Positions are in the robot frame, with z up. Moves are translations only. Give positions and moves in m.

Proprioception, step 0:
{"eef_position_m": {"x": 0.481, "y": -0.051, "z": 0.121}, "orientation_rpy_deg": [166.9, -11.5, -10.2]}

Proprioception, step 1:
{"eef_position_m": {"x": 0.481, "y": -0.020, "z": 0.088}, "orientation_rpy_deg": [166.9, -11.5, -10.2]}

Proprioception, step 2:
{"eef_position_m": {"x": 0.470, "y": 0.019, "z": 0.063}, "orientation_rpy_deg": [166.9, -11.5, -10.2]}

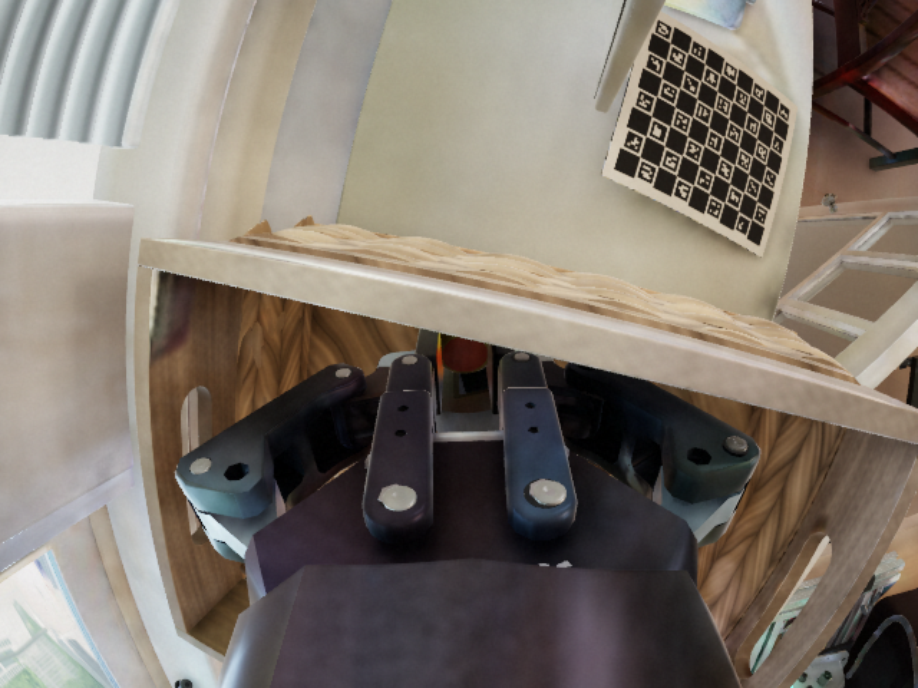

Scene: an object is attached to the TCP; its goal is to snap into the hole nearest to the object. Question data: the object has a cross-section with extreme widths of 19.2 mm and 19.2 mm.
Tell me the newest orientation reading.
[166.9, -11.5, -10.2]
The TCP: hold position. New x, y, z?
{"x": 0.470, "y": 0.019, "z": 0.063}
